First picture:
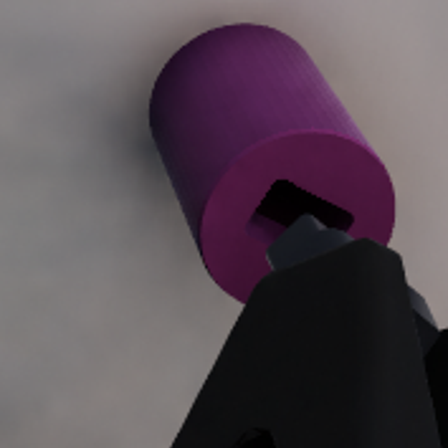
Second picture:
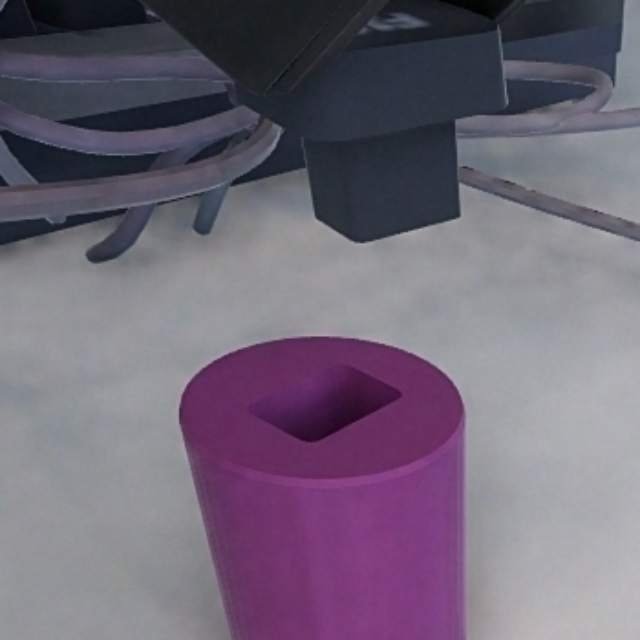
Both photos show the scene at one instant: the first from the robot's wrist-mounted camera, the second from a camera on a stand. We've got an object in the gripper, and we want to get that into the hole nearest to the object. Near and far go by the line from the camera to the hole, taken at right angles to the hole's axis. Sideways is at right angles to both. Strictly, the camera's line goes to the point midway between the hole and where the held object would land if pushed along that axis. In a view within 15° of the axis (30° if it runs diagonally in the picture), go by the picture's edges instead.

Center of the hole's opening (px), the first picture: (299, 224)
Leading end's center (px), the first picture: (315, 257)
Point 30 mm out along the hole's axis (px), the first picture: (403, 417)
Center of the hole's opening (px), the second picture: (327, 401)
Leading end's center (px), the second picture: (389, 215)
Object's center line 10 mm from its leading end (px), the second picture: (370, 48)
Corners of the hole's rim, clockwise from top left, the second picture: (240, 408), (342, 361), (407, 394), (310, 445)
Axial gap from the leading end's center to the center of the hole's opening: 14 mm
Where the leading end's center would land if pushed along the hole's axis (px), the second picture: (399, 391)
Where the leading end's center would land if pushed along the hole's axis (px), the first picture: (275, 182)
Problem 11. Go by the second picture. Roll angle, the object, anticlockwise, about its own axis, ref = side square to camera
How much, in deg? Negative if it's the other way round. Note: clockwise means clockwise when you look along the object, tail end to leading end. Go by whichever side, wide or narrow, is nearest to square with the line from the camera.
32
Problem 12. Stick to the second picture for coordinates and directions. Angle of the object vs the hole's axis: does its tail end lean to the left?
Yes
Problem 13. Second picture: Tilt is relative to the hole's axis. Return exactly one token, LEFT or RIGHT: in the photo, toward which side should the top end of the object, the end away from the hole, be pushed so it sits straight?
RIGHT
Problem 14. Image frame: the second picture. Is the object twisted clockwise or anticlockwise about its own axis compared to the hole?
Clockwise
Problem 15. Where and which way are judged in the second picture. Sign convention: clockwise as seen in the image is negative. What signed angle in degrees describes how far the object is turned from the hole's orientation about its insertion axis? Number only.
-12
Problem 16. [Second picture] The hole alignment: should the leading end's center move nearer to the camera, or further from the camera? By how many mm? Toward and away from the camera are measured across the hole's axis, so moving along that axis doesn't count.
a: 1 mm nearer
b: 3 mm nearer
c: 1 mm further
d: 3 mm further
a
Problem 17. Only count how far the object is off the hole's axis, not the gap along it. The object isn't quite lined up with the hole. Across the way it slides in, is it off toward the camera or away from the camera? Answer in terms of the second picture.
away
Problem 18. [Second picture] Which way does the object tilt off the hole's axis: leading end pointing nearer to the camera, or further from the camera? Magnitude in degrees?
0°
